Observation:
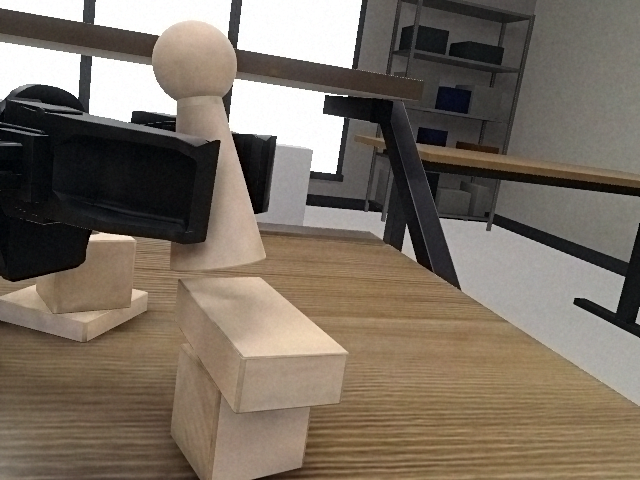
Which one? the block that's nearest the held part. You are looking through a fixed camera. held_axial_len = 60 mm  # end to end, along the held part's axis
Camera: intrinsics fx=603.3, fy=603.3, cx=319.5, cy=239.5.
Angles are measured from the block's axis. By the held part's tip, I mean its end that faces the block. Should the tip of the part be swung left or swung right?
It should be swung left.
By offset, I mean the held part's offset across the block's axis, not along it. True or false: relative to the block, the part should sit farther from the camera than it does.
True
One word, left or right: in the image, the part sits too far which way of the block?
left
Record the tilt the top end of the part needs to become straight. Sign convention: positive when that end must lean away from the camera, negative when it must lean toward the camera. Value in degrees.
-7.5°
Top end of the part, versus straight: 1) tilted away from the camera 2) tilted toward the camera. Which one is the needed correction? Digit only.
2
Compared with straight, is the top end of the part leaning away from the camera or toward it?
Away
